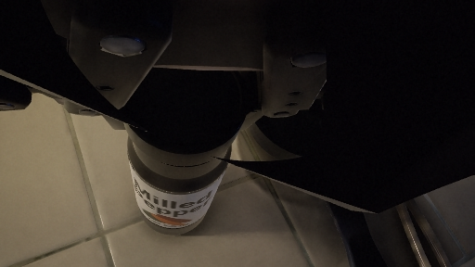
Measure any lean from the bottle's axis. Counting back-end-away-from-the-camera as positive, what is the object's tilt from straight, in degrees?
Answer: -4 degrees
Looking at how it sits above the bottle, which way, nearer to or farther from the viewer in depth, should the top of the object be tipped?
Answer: Away from the viewer
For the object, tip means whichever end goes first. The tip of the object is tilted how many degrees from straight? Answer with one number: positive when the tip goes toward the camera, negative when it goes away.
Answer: -4°
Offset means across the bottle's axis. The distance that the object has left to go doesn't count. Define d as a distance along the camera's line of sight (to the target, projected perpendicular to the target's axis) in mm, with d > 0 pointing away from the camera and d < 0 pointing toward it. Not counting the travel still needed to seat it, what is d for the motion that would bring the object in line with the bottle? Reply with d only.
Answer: -2.5
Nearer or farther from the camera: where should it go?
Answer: nearer
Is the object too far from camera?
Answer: Yes
